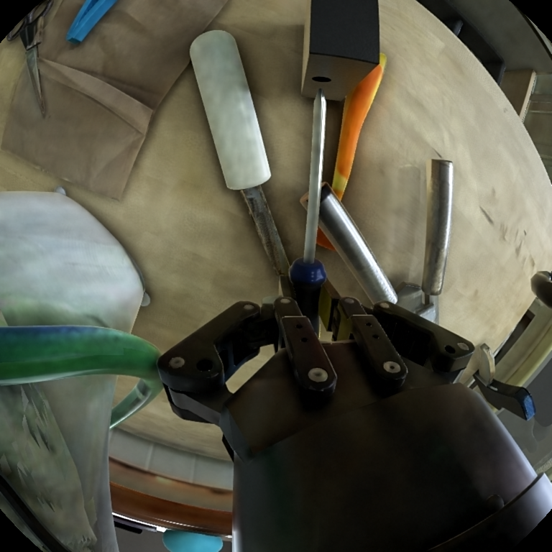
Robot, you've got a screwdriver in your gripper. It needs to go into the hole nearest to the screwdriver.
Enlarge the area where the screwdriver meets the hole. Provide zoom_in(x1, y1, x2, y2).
zoom_in(270, 50, 370, 150)
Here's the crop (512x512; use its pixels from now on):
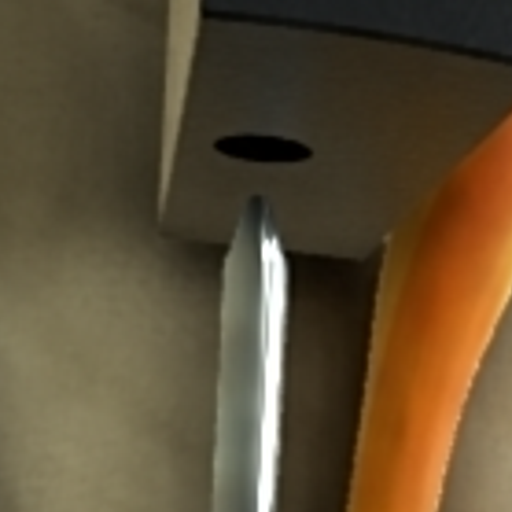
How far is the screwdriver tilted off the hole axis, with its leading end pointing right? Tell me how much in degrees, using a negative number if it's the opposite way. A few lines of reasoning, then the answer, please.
Leading end at (258, 197)
30 mm back along its center line: (247, 468)
If it were straight, that would be at (241, 467)
The difference has a component of 5.2 px right
At about 9.78 px/mm, that's 5.2 / 9.78 = 0.5 mm
Its rear end leans asin(0.5 / 30) = 1° that way, so its leading end points left
Answer: -1
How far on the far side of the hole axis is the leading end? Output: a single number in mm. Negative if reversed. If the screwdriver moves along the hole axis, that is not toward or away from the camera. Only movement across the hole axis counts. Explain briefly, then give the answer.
Leading end at (258, 197), hole at (262, 149)
Gap along the axis ≈ 2.5 mm
Pushed straight in, it lands at (259, 175)
Its miss has a component of 26.4 px farther from the camera
Scale that way ≈ 2.77 px/mm
Offset = 26.4 / 2.77 = 9.5 mm
Answer: 9.5
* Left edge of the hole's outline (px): (212, 145)
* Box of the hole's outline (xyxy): [212, 134, 312, 163]
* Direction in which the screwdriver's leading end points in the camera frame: [0.03, -0.88, -0.47]
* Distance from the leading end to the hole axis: 9.5 mm
